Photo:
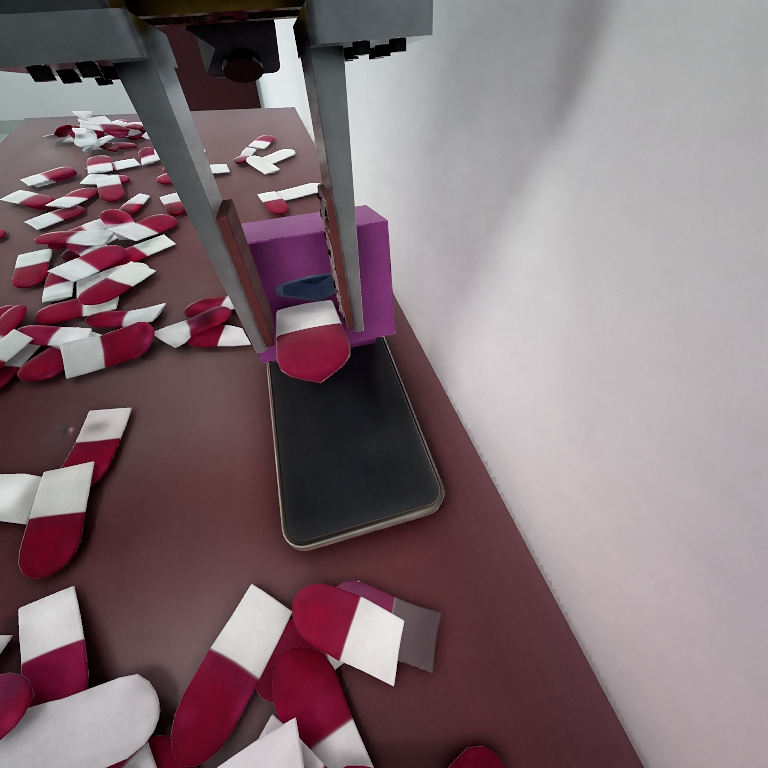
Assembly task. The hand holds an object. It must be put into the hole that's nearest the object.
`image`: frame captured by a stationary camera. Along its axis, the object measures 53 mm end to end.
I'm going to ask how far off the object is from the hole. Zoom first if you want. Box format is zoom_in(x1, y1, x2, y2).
zoom_in(210, 250, 380, 420)
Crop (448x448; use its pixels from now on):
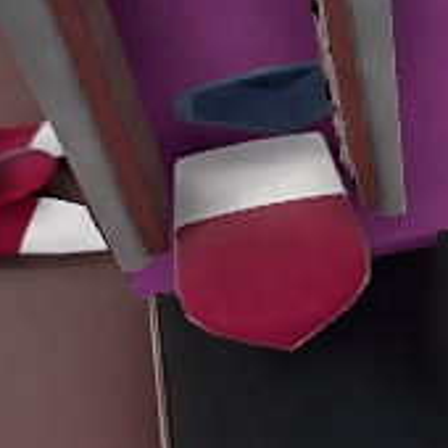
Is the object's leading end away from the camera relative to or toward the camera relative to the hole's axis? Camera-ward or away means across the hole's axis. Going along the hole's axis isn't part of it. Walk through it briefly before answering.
Leading end at (251, 155), hole at (283, 101)
Gap along the axis ≈ 3.0 mm
Pushed straight in, it lands at (249, 147)
Its miss has a component of 37.4 px away from the camera
Scale that way ≈ 5.89 px/mm
Offset = 37.4 / 5.89 = 6.3 mm
Answer: Away
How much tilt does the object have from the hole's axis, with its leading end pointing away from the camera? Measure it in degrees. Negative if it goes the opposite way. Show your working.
Leading end at (251, 155)
50 mm back along its center line: (284, 322)
If it were straight, that would be at (291, 327)
The difference has a component of 6.9 px toward the camera
At about 6.92 px/mm, that's 6.9 / 6.92 = 1.0 mm
Its rear end leans asin(1.0 / 50) = 1° that way, so its leading end points away from the camera
Answer: 1
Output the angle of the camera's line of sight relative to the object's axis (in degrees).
23
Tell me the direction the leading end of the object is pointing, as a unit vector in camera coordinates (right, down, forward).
[-0.27, -0.57, 0.77]
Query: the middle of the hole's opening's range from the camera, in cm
14.9 cm
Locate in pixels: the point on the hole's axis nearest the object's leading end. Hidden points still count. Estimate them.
(285, 108)
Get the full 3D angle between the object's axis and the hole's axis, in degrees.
1
